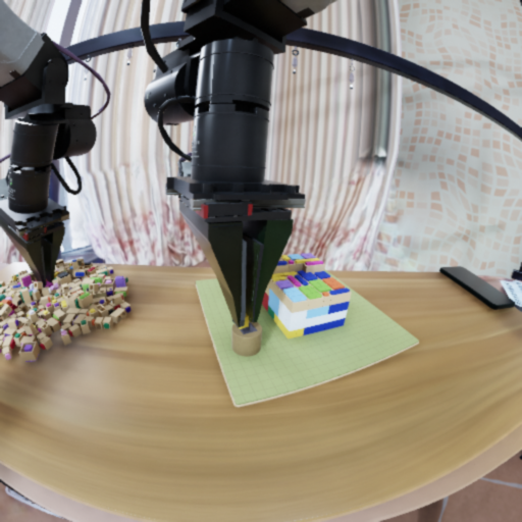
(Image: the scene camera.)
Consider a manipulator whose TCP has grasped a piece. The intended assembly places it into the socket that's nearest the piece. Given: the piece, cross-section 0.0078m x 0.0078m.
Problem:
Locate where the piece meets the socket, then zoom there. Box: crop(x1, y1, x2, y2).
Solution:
crop(180, 270, 290, 380)
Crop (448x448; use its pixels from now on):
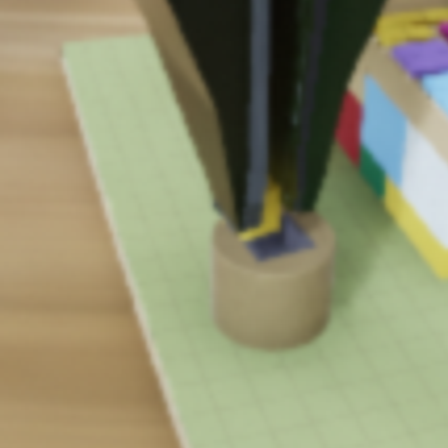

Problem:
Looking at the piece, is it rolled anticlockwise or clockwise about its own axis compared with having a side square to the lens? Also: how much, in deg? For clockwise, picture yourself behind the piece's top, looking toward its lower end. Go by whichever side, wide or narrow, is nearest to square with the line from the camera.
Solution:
Can't tell exactly from this view: somewhere between 3° anticlockwise and 45° anticlockwise. I'd look again from closer, or from another side.

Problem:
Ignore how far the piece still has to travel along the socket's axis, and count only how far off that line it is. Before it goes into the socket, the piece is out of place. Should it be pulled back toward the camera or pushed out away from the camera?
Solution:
Pushed out

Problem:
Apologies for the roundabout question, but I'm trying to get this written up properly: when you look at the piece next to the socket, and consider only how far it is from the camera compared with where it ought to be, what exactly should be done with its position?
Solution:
Move it farther from the camera

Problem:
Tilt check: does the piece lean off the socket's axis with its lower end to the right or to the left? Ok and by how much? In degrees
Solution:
Hard to tell from this view: probably between 26° left and 6° right. I'd look again from closer, or from another side.

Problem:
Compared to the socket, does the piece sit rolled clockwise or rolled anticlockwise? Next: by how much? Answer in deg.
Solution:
Hard to tell from this view: somewhere between 3° clockwise and 39° anticlockwise. I'd look again from closer, or from another side.

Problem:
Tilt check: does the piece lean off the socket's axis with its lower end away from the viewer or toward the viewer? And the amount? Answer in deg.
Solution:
Unclear from this view: probably between 20° toward and 12° away. A closer look or another angle would help.

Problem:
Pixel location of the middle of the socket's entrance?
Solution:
[273, 236]

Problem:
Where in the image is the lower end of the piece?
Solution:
[251, 224]

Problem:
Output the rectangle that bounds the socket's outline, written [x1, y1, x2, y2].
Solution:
[239, 216, 308, 257]

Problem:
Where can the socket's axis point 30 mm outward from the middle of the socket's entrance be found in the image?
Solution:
[279, 107]

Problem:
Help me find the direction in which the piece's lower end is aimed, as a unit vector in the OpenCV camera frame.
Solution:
[-0.06, 0.93, 0.35]

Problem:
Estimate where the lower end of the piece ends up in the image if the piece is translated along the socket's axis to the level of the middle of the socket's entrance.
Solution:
[250, 249]

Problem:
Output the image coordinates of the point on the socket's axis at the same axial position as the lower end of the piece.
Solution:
[274, 212]

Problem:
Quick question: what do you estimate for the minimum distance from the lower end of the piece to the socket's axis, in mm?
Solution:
6
